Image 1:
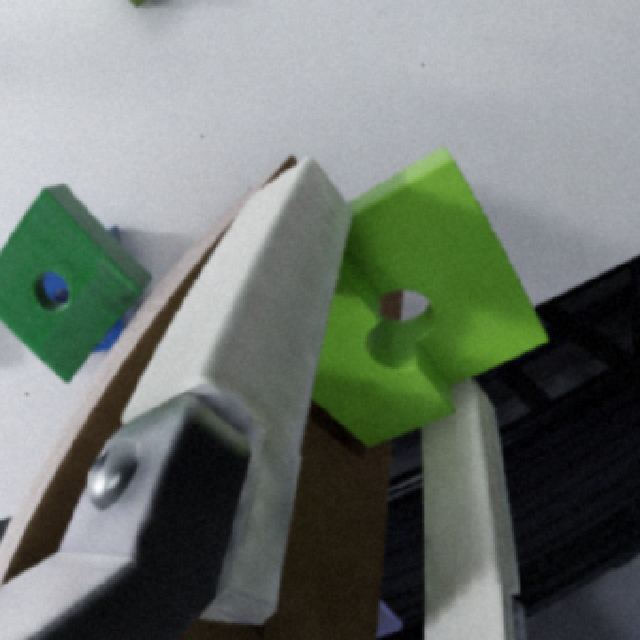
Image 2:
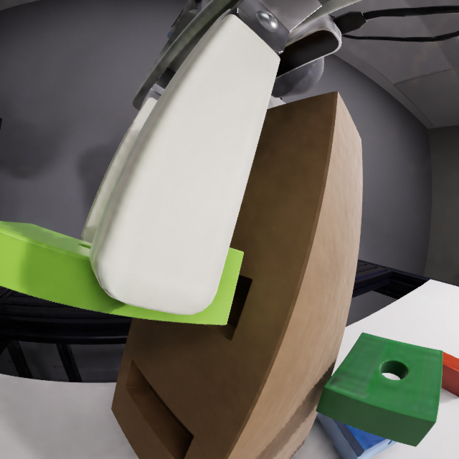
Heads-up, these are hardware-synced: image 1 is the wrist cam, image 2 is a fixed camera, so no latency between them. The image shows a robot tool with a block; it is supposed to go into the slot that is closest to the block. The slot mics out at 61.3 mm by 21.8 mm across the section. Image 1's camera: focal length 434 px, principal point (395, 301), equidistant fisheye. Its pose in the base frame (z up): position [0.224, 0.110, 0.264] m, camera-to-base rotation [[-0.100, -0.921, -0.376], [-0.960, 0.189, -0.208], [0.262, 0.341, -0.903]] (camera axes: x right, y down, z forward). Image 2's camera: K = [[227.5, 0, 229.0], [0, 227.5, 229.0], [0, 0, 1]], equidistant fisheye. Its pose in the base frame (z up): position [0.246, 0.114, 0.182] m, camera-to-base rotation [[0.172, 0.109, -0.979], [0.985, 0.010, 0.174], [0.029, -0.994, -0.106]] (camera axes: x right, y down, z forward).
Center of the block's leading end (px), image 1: (308, 365)
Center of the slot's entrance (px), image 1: (304, 382)
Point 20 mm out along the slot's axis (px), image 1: (354, 356)
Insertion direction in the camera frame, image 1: [-0.80, 0.46, 0.38]
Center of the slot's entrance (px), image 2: (190, 285)
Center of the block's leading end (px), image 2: (183, 271)
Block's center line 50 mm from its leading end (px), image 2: (42, 231)
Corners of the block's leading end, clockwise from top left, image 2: (160, 240), (245, 252), (228, 325), (150, 280)
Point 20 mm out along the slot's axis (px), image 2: (148, 274)
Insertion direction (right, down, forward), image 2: [0.67, 0.35, 0.65]
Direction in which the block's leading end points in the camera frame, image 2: [0.74, 0.29, 0.60]
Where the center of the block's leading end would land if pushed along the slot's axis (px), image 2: (205, 277)
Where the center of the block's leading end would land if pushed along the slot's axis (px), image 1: (282, 379)
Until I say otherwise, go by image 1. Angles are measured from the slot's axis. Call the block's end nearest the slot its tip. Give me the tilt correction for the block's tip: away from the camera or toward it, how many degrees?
Away from the camera, 5.8°
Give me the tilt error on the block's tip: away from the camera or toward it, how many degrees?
Toward the camera, 5.8°
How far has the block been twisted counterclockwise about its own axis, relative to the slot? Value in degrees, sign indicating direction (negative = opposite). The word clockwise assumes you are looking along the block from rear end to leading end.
3.1
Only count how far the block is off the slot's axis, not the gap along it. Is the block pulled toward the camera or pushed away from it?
pulled
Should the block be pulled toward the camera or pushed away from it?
pushed
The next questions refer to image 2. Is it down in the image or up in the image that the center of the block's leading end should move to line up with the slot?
Down
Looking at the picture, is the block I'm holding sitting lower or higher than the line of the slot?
higher
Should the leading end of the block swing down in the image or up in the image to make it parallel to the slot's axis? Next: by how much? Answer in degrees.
Down, 3.4 degrees
